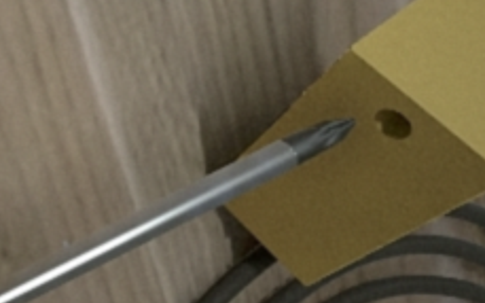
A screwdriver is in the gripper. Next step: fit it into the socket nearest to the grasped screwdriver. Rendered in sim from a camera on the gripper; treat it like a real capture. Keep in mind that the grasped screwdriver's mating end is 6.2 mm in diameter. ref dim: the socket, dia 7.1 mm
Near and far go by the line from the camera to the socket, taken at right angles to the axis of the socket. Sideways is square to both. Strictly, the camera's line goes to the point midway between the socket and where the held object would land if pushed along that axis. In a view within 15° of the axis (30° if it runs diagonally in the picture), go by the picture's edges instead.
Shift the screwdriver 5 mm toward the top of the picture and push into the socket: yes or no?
No. That move goes the wrong way. Tilt the screwdriver's rear end 10 degrees toward the bottom of the picture and 9 degrees to the near side, pivoting on its leading end. Shift the screwdriver 5 mm toward the bottom of the picture. Then push it straight in.

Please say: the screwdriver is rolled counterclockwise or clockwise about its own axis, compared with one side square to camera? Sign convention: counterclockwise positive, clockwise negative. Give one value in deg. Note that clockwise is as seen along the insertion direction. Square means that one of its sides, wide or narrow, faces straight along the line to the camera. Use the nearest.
-17
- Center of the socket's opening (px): (392, 124)
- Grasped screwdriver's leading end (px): (353, 119)
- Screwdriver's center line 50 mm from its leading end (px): (128, 232)
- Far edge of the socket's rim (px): (381, 132)
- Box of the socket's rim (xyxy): [374, 108, 411, 139]
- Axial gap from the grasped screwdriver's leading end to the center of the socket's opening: 5 mm
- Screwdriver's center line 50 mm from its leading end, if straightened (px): (169, 258)
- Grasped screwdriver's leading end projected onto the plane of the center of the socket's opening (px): (371, 107)
